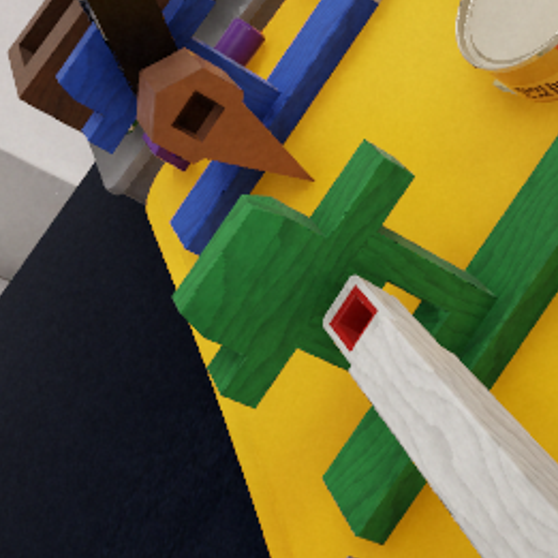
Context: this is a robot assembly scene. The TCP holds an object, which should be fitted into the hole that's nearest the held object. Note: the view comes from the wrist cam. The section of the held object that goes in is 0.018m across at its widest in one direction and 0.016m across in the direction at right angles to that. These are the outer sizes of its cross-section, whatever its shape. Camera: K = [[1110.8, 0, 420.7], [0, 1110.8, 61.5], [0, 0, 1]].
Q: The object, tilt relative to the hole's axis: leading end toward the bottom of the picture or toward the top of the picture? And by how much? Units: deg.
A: 6.5 degrees down
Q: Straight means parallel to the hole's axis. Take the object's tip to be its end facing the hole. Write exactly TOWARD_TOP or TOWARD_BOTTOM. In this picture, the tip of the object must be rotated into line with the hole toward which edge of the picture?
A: TOWARD_TOP
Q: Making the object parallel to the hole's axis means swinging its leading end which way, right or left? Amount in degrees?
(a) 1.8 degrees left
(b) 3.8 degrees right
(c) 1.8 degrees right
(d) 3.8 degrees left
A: d
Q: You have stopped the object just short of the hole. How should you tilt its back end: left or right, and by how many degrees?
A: Right, 3.8°
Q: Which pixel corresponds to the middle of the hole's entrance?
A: x=198, y=116
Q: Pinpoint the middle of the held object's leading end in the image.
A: x=354, y=305
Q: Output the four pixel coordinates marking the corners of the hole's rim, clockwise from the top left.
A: x=195, y=90, x=225, y=107, x=202, y=142, x=170, y=125
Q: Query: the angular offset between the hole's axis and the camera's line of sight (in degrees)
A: 25.1
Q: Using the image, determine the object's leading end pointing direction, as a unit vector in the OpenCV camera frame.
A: [-0.37, -0.19, 0.91]
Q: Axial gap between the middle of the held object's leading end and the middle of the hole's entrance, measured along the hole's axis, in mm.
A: 174 mm
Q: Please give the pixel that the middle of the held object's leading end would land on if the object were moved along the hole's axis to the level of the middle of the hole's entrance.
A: x=199, y=116
